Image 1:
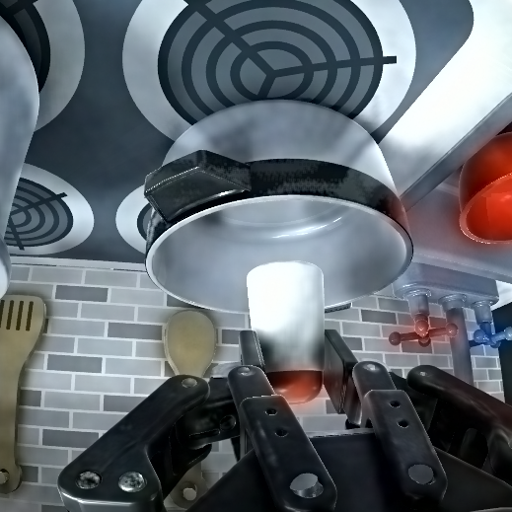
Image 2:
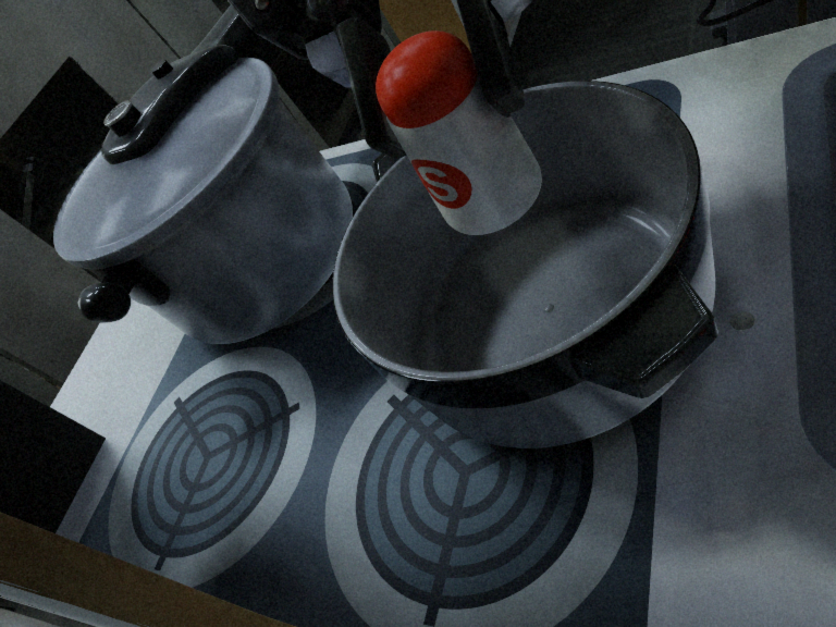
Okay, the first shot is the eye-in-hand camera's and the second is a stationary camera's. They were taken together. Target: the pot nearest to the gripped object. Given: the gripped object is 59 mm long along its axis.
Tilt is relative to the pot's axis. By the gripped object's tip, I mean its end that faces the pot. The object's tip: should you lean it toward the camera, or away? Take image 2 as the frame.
toward
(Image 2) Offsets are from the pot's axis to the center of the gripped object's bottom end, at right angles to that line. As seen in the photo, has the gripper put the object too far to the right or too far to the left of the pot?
It has put it too far to the right.
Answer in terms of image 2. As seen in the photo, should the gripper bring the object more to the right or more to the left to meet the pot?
It should bring it more to the left.
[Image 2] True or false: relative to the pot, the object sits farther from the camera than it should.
True
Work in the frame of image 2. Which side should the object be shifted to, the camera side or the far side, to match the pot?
The camera side, 5 mm.
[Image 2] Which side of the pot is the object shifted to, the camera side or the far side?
The far side, 5 mm.
